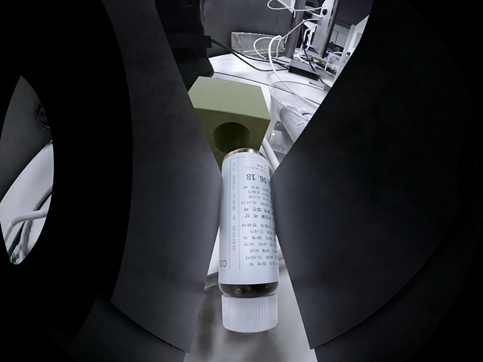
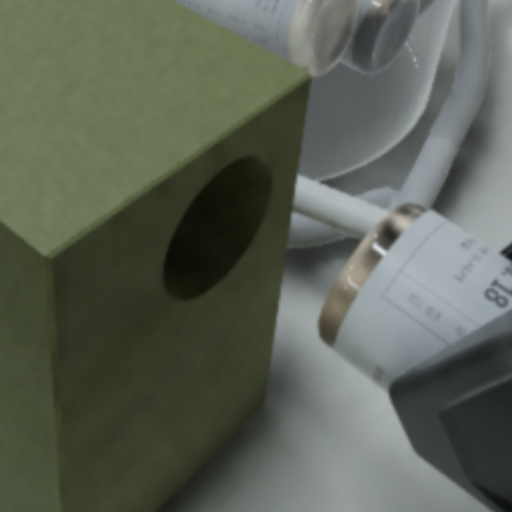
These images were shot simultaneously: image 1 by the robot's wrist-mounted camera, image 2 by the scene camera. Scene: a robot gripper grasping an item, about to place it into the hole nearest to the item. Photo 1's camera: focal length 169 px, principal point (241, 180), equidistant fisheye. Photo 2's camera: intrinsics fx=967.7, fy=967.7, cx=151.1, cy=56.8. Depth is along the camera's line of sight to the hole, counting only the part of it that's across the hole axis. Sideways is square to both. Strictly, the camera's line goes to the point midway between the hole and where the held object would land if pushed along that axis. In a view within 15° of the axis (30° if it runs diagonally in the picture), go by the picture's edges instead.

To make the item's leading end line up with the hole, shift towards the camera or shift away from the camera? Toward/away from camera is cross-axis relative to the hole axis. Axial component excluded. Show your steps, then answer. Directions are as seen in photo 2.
Photo 2: leading end at (362, 266), hole at (220, 229)
Photo 1: leading end at (244, 161), hole at (231, 139)
Let g be the gap along the axis, d the offset away from photo 2's camera, and s the offset downward in photo 2
s ≈ -6.8 mm
In photo 2 it looks 19.4 mm out along the axis: 0.9 g + 0.43 d + 0.01 s = 19.4
In photo 1 it looks 7.6 mm across the axis (right is positive): 0.53 d - 0.85 s = 7.6
Solving: g = 20.0 mm, d = 3.4 mm
=> Towards
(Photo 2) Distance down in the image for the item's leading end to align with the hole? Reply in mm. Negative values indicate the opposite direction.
6.8
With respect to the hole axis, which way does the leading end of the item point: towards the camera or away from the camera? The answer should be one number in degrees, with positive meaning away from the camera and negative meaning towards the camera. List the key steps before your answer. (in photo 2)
If it were straight, the item would be seen about 73° from end-on
It's seen about 79° from end-on
Its rear end leans 79 - 73 = 6° away from the camera, so its leading end points towards the camera
=> -6
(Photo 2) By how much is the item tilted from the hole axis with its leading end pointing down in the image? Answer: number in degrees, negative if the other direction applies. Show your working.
Leading end at (362, 266)
10 mm back along its center line: (424, 309)
If it were straight, that would be at (425, 305)
The difference has a component of 3.6 px down in the image
At about 7.43 px/mm, that's 3.6 / 7.43 = 0.5 mm
Its rear end leans asin(0.5 / 10) = 3° that way, so its leading end points up in the image
=> -3
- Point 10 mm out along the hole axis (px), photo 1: (231, 149)
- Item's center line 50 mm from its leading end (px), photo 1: (248, 260)
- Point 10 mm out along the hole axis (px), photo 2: (273, 265)
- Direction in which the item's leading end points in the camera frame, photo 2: [-0.73, -0.49, 0.47]
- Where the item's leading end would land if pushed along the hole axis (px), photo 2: (252, 196)
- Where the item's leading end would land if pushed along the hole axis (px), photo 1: (244, 138)
